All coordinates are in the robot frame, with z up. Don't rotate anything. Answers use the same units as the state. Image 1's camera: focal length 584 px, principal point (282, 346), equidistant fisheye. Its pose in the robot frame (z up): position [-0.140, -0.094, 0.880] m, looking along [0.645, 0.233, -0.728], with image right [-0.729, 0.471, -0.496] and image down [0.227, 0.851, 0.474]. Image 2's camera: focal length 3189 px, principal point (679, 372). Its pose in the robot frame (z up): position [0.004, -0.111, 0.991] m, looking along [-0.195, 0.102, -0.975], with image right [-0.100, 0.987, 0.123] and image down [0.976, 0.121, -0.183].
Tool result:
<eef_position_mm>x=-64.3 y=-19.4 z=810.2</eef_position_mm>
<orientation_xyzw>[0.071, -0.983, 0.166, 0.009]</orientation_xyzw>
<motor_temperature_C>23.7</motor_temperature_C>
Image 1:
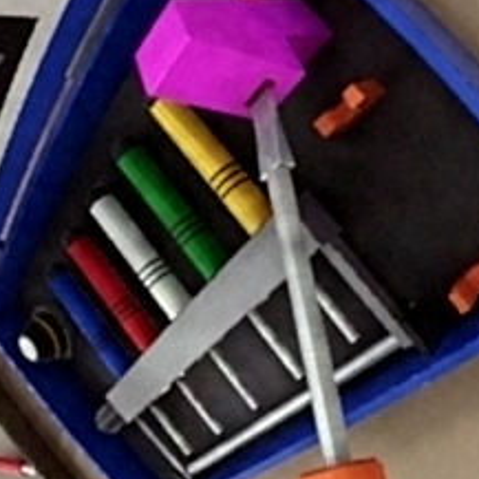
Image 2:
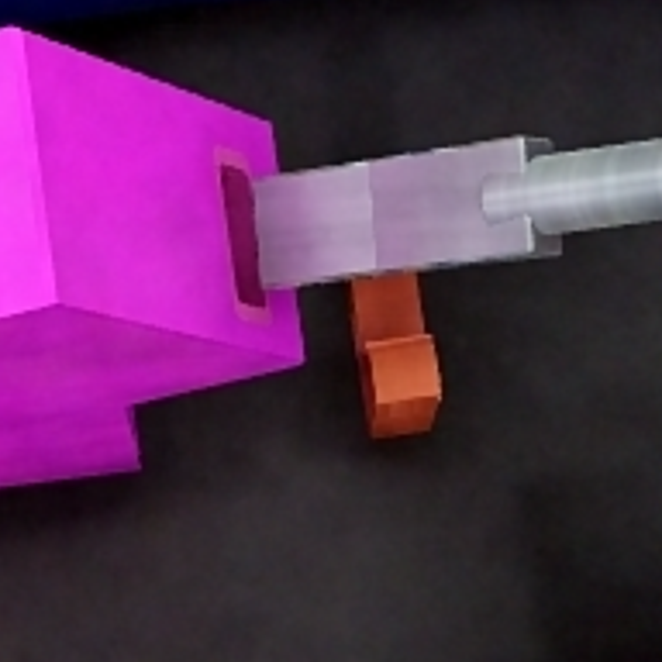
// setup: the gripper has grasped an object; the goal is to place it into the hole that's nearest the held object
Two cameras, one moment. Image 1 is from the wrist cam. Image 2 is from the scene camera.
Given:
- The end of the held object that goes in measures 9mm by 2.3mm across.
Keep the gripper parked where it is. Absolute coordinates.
x=-64.3 y=-19.4 z=810.2
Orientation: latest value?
[0.071, -0.983, 0.166, 0.009]
